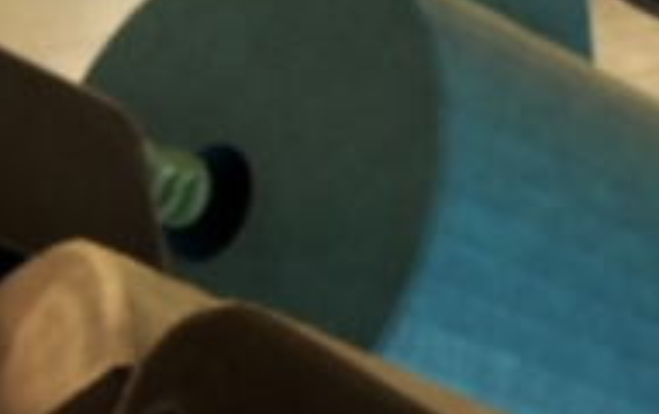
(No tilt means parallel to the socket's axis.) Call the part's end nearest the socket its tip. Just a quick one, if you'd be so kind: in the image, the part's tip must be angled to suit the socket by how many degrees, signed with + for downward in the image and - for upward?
+5°

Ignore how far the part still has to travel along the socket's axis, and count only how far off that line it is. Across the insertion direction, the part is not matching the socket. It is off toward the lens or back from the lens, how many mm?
Toward the lens, 3 mm.

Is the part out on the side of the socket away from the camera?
No

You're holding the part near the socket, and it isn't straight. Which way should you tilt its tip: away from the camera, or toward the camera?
toward

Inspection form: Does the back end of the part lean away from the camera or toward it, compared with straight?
The back end leans 5° toward the camera.
